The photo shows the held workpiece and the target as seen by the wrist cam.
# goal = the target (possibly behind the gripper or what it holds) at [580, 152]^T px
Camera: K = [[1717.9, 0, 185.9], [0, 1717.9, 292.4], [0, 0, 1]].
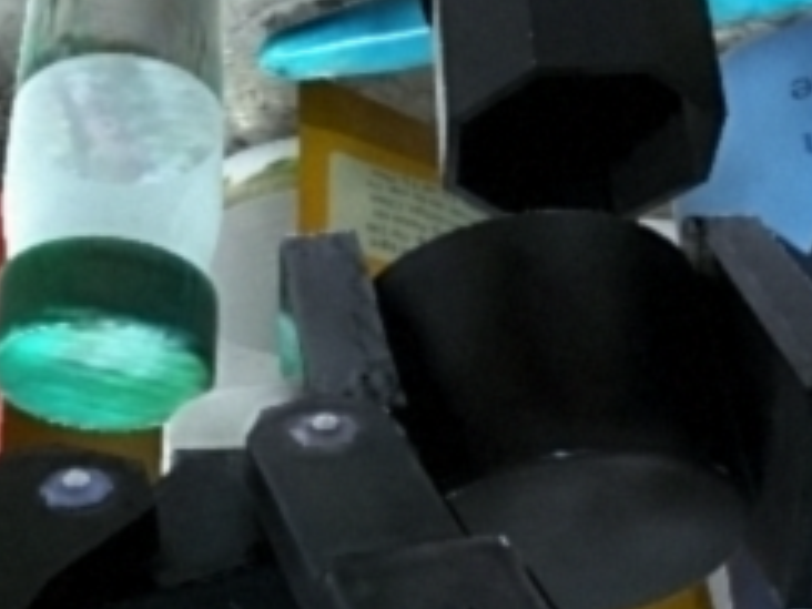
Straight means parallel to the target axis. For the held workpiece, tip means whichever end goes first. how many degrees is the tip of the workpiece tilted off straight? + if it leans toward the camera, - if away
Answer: -4°

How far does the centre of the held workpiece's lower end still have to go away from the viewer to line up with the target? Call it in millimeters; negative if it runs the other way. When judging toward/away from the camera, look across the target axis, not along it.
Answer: -2.6

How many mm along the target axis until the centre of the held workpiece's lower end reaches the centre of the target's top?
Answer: 17.4 mm

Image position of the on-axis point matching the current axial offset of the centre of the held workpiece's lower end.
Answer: (597, 298)

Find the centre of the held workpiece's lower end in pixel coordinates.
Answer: (517, 320)

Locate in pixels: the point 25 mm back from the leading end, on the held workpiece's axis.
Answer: (562, 546)

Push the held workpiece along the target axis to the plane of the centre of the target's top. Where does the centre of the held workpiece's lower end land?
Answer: (504, 176)

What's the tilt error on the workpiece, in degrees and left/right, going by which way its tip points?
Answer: 5° left

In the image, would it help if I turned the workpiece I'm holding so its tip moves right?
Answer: Yes
